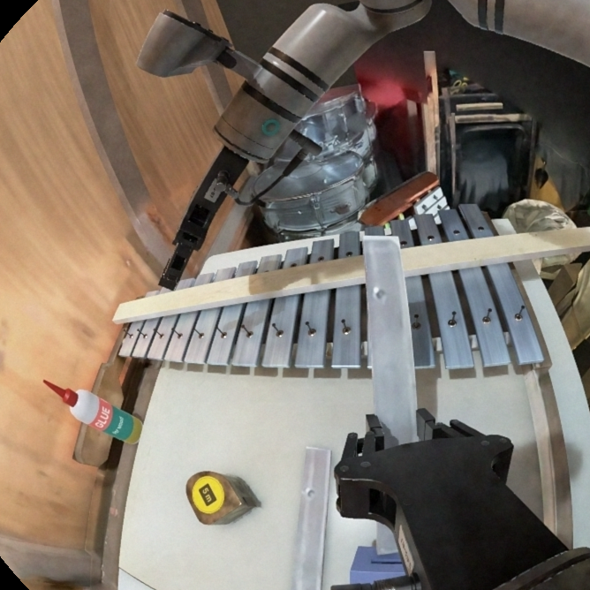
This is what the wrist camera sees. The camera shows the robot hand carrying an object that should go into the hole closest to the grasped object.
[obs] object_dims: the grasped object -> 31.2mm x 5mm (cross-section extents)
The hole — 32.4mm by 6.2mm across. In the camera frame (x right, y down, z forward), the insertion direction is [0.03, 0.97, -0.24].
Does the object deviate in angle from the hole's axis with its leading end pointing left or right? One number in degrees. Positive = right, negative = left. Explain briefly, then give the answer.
Leading end at (397, 551)
50 mm back along its center line: (398, 498)
If it were straight, that would be at (399, 498)
The difference has a component of 1.1 px left
At about 1.42 px/mm, that's 1.1 / 1.42 = 0.8 mm
Its back end leans asin(0.8 / 50) = 1° that way, so its leading end points right
Answer: +1

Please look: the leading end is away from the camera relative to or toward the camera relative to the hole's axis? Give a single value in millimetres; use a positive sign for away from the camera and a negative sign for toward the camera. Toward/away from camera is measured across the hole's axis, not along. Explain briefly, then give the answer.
Leading end at (397, 551), hole at (392, 561)
Gap along the axis ≈ 4.5 mm
Pushed straight in, it lands at (397, 555)
Its miss has a component of 5.8 px away from the camera
Scale that way ≈ 0.73 px/mm
Offset = 5.8 / 0.73 = 7.9 mm
Answer: +7.9

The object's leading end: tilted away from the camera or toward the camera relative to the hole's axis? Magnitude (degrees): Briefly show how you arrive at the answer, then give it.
Leading end at (397, 551)
50 mm back along its center line: (398, 498)
If it were straight, that would be at (399, 498)
The difference has a component of 0.0 px away from the camera
At about 0.58 px/mm, that's 0.0 / 0.58 = 0.0 mm
Its back end leans asin(0.0 / 50) = 0° that way
Answer: 0°

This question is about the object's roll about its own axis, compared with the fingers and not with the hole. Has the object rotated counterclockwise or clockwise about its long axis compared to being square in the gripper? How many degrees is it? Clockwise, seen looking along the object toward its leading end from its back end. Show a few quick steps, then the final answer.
Across its leading end, its midline runs from (377, 554) to (417, 547)
Square in the fingers, that would run from (377, 554) to (417, 548)
So it's rolled about 2° counterclockwise
Answer: counterclockwise, 2°

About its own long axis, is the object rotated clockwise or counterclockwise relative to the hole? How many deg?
counterclockwise, 16°
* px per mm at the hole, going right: 1.4
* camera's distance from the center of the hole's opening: 24.3 cm
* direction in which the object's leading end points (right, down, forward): [0.05, 0.97, -0.24]
